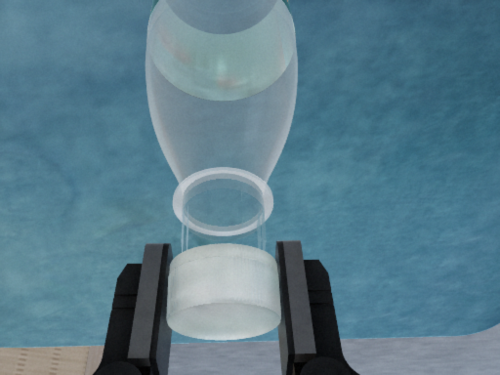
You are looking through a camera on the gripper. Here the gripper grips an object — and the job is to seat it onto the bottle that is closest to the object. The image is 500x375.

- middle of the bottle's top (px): (223,250)
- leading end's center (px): (223,267)
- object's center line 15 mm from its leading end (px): (224,318)
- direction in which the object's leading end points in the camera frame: [-0.03, -0.84, 0.53]
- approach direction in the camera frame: [-0.04, -0.74, 0.67]
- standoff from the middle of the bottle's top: 4.5 mm
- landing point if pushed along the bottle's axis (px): (223,254)
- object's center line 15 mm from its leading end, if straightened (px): (223,313)
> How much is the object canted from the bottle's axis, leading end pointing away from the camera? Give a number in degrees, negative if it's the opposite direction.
-10
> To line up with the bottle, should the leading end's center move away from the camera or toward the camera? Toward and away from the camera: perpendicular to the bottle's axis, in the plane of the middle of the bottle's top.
toward
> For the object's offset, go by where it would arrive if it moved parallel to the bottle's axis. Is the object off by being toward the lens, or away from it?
Away from the lens, 1.8 mm.
